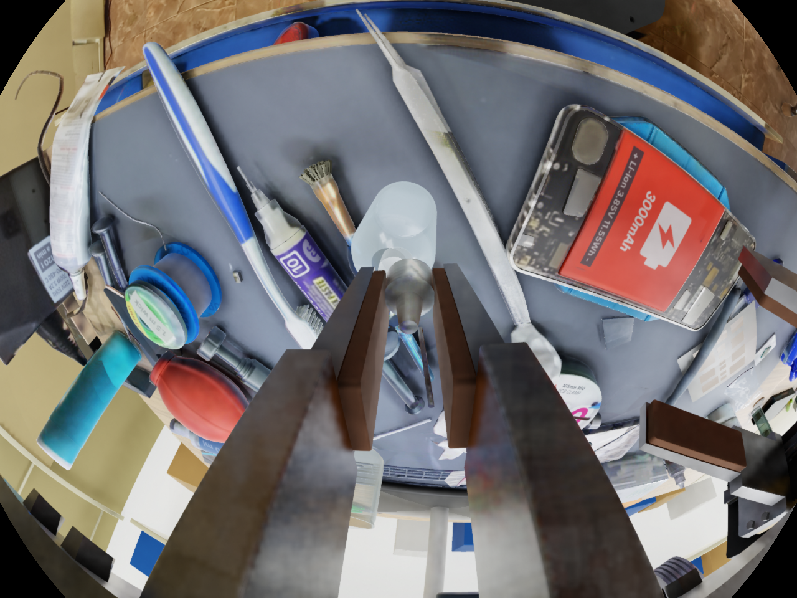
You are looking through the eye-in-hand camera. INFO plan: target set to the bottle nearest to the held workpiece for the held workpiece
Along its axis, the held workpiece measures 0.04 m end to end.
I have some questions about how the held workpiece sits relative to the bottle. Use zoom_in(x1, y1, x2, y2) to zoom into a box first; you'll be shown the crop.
zoom_in(310, 200, 480, 370)
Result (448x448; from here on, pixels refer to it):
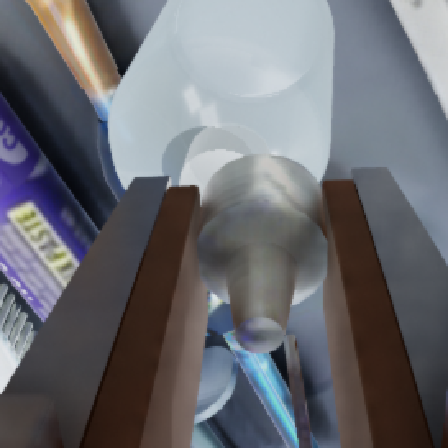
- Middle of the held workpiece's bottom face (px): (263, 208)
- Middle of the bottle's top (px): (223, 188)
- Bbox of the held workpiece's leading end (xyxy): [201, 153, 325, 258]
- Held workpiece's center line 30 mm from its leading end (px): (256, 426)
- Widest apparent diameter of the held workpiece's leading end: 124 px
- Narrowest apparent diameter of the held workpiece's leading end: 104 px
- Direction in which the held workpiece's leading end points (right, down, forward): [0.05, -0.59, 0.80]
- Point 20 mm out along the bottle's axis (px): (196, 308)
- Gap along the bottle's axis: 3.3 mm
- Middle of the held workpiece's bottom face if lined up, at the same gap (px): (219, 205)
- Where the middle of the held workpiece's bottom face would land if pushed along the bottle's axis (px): (265, 191)
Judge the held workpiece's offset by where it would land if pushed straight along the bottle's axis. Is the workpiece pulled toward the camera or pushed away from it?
pulled
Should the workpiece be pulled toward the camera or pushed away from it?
pushed
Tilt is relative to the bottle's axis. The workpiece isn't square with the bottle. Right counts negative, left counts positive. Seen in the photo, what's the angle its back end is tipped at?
-3°
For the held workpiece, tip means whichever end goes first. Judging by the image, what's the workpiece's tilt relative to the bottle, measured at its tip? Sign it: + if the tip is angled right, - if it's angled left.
-3°
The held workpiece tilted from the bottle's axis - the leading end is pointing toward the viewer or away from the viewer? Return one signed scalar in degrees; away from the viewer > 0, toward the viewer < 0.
1
